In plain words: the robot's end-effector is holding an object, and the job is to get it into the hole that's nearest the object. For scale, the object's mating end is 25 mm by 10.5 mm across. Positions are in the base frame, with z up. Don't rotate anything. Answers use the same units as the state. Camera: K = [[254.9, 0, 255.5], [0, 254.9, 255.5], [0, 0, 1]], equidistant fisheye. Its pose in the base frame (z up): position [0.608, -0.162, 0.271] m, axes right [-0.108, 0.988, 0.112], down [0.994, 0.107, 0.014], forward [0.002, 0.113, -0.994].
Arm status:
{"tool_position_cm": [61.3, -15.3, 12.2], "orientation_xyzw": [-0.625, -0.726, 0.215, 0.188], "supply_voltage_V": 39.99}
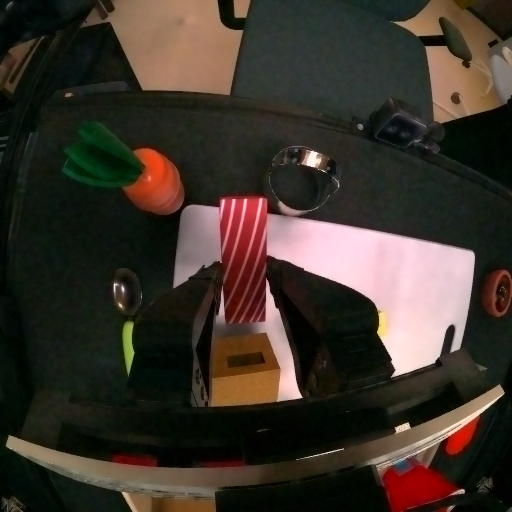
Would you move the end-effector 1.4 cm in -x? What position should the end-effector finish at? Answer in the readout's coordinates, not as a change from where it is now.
[59.9, -15.3, 12.2]
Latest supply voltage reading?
39.99 V
